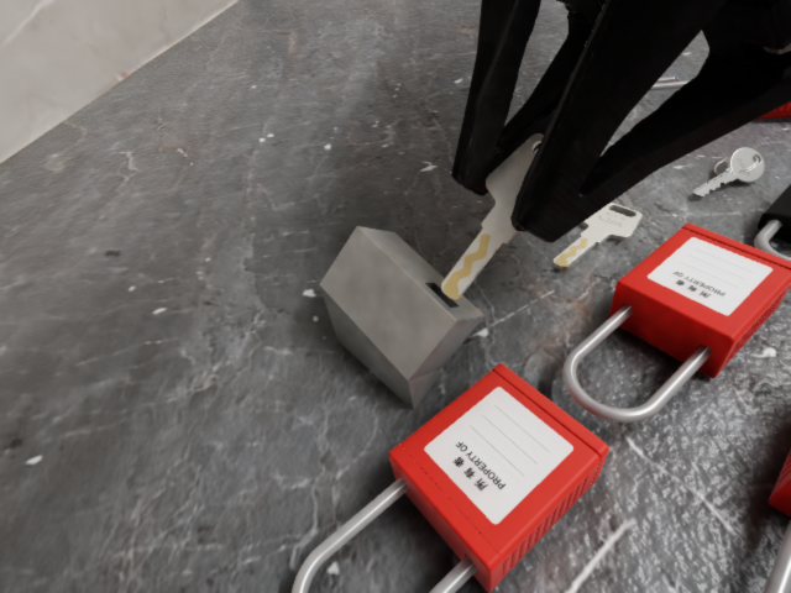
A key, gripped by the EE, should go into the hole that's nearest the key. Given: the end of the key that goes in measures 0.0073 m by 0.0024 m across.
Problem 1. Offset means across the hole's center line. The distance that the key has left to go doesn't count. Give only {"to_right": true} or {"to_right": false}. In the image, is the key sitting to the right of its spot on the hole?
{"to_right": true}

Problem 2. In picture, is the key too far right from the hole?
Yes

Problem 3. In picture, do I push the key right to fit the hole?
No

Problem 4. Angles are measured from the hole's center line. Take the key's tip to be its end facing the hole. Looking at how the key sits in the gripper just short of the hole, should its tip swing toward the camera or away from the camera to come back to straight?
Its tip should swing 7° away from the camera.

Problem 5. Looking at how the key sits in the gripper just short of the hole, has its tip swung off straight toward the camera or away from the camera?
Its tip has swung 7° toward the camera.

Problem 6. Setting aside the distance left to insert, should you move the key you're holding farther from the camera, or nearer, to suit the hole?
Farther

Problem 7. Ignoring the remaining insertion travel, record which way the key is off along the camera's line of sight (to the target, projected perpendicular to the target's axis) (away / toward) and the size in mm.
Toward, 6.4 mm

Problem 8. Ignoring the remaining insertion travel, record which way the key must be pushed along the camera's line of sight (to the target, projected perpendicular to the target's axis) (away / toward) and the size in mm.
Away, 6.4 mm
